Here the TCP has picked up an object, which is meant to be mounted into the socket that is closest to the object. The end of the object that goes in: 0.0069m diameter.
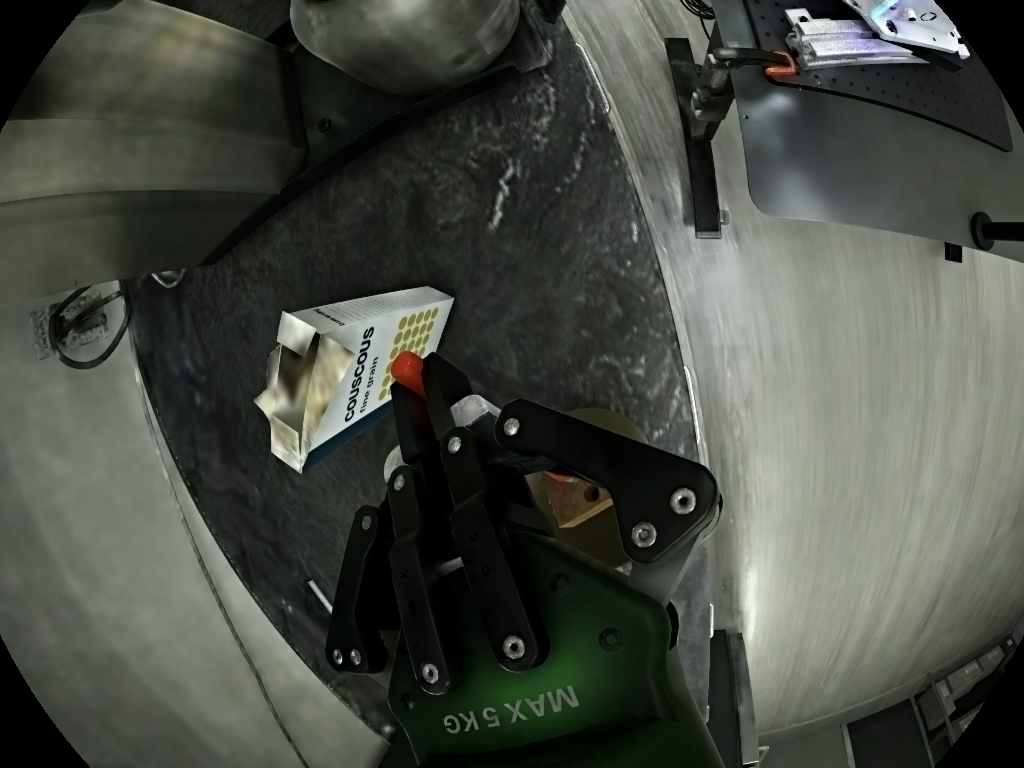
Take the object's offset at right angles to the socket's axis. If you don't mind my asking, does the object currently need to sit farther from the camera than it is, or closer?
farther
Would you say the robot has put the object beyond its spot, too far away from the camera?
No
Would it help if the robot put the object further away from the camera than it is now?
Yes
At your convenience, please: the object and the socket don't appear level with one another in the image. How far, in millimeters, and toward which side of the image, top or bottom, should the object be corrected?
Toward the bottom, 7 mm
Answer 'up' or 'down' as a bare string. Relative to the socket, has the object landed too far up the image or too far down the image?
up
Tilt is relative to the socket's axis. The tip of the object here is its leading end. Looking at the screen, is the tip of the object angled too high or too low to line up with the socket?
Too low
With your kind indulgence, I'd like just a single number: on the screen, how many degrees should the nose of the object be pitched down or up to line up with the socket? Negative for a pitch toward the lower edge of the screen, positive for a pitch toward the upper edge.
+11.3°
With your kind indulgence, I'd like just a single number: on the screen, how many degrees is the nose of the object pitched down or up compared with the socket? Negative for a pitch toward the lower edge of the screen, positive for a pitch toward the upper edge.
-11.3°
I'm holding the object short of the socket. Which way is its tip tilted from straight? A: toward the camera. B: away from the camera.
B
